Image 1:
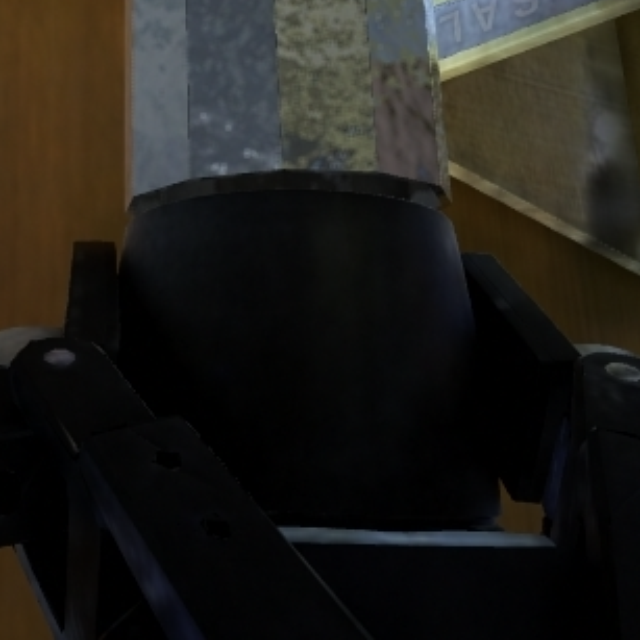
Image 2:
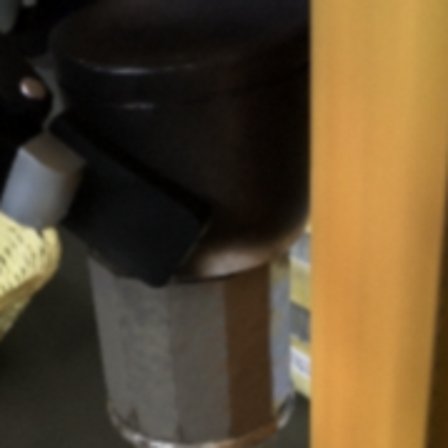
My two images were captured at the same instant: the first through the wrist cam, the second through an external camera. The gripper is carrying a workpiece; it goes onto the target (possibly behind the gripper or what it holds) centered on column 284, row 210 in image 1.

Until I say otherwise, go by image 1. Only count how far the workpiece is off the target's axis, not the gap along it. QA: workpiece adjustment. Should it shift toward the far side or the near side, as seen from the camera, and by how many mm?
Near side, 4.4 mm
